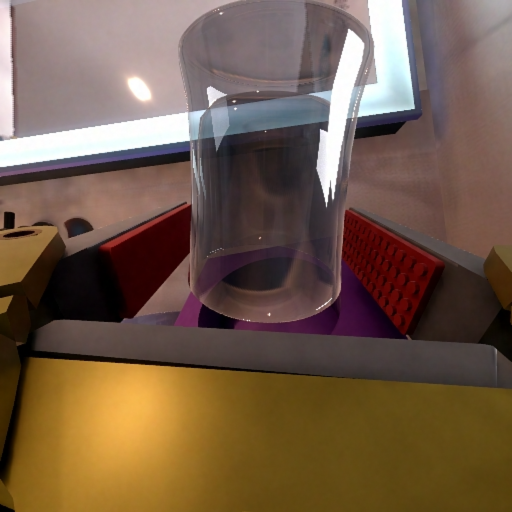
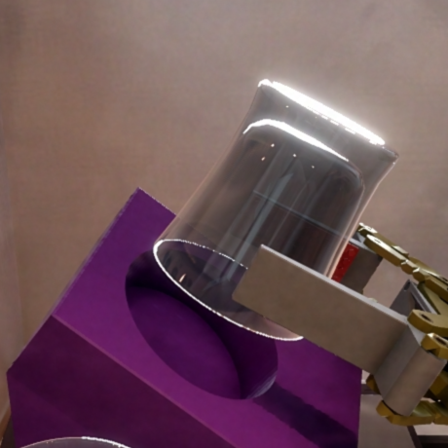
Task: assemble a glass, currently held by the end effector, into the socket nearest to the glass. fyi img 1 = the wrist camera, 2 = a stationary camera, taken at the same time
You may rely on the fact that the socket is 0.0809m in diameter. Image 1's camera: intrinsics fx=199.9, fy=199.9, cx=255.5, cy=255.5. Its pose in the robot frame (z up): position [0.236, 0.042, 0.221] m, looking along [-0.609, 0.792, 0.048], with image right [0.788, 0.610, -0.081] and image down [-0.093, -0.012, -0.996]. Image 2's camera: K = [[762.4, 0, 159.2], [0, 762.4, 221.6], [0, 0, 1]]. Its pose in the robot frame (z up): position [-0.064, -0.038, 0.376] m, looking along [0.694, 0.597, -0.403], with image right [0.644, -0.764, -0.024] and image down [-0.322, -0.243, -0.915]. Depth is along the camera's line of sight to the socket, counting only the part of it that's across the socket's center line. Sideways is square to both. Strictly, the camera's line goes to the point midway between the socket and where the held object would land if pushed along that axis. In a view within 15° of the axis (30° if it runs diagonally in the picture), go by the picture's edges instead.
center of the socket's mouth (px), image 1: (264, 298)
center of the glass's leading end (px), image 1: (263, 271)
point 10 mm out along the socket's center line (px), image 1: (260, 285)
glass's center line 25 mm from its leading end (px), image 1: (266, 225)
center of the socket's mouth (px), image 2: (204, 319)
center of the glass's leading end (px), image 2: (230, 286)
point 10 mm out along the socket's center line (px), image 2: (217, 305)
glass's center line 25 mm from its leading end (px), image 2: (258, 238)
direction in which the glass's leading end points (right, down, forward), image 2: [-0.45, 0.85, 0.28]
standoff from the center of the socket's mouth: 19.2 mm
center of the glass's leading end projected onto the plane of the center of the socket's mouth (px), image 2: (205, 313)
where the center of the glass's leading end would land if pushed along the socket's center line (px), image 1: (271, 297)
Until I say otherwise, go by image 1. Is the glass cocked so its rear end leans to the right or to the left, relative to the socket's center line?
right
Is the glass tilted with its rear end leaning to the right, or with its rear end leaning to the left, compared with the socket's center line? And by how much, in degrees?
17.5° right
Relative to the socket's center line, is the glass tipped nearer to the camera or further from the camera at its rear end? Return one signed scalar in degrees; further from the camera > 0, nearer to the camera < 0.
+5.0
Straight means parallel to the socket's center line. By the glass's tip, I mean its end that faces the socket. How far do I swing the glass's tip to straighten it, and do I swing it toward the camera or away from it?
5.0°, away from the camera
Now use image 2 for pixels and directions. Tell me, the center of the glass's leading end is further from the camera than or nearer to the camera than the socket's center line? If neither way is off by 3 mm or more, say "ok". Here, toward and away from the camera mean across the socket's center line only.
further
